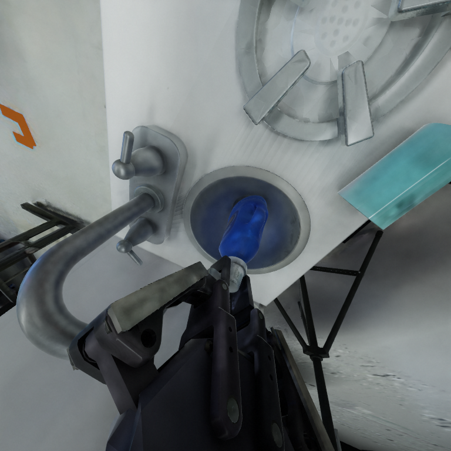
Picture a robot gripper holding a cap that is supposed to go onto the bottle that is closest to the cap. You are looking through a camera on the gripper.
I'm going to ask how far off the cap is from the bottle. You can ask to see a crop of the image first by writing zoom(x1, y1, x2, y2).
zoom(170, 210, 270, 310)
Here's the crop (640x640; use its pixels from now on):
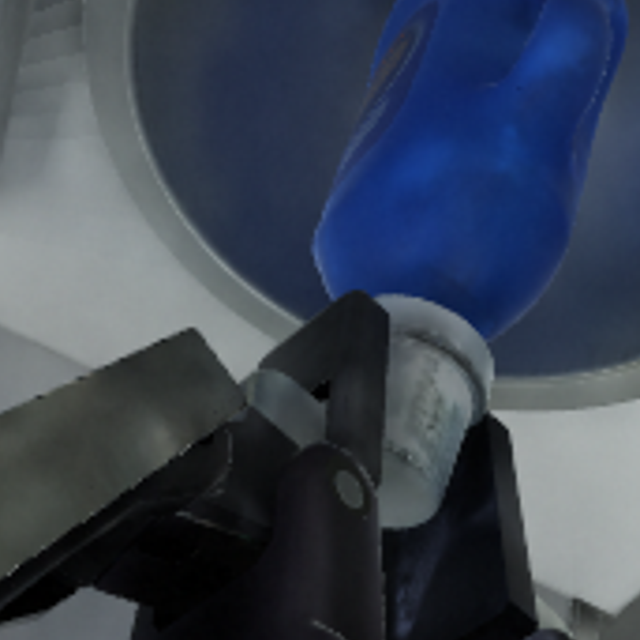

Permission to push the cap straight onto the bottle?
Not yet. Swing the cap's back end 2° right, pivoting on its leading end. Move the cap 2.9 mm to the far side. Then push it straight on.

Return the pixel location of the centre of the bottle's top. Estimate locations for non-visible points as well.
(427, 311)

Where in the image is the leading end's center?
(413, 353)

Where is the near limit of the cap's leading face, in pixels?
(427, 298)

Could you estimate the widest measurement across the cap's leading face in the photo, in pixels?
165 px

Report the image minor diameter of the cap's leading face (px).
108 px

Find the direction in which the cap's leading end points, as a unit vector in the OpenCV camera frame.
[0.28, -0.55, 0.79]

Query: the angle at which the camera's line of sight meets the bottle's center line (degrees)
45°

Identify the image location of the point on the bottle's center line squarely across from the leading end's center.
(413, 367)

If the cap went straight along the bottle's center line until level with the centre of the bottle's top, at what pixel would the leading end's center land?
(427, 298)
